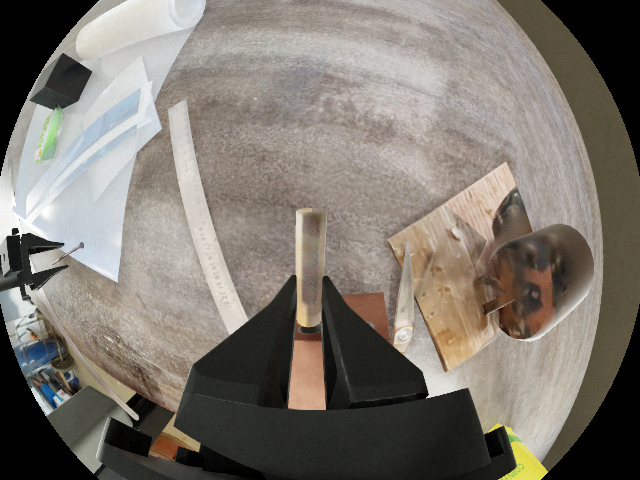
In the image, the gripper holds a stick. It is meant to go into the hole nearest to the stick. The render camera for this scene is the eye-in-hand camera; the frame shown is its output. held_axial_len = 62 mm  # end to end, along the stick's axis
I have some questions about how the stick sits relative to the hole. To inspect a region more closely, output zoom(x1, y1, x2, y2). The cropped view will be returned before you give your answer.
zoom(230, 230, 380, 380)
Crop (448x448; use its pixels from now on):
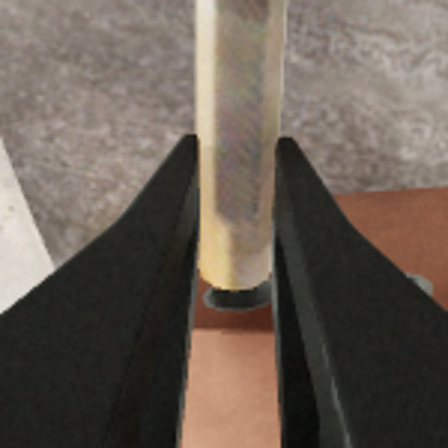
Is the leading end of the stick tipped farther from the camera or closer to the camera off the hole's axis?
farther
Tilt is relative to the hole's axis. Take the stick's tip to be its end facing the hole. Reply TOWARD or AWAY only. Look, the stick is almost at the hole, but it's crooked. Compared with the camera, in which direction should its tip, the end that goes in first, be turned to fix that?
TOWARD
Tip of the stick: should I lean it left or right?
Right.
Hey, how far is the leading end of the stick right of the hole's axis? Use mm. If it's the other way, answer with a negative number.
-1
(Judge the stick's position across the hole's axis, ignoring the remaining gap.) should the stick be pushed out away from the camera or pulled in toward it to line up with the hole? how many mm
pushed out away from the camera, 8 mm
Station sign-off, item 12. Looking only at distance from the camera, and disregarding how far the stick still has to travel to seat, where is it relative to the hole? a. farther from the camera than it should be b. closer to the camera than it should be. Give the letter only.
b
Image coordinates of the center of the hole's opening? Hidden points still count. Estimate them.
(243, 293)
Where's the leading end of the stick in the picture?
(235, 266)
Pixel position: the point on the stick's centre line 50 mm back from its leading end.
(239, 20)
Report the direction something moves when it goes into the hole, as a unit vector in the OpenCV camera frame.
[0.12, 0.99, 0.06]
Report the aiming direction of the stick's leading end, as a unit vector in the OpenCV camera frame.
[-0.04, 0.93, 0.36]
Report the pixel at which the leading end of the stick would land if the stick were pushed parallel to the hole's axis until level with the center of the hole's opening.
(241, 311)
